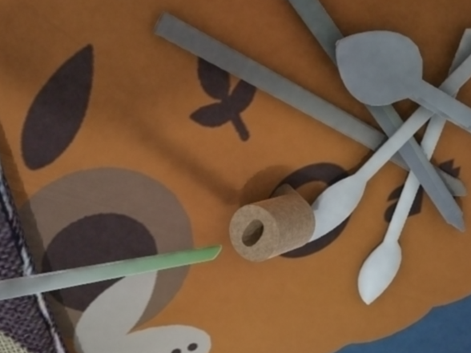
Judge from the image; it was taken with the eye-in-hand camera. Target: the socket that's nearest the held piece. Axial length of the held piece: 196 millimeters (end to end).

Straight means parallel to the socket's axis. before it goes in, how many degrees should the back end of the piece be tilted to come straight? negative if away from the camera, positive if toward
-6.3°
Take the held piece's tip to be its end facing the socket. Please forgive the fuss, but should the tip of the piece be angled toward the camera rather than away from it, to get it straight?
Yes
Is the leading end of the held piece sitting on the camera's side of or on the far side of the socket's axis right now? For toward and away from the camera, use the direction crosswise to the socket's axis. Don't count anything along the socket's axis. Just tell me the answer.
Far side
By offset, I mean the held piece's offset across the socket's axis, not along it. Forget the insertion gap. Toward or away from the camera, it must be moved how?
Toward the camera
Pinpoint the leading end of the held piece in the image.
(216, 252)
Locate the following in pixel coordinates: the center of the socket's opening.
(252, 233)
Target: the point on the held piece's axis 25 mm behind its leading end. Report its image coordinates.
(182, 258)
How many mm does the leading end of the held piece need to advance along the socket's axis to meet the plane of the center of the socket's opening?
18 mm
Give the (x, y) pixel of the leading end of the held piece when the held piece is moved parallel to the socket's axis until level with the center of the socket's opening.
(239, 244)
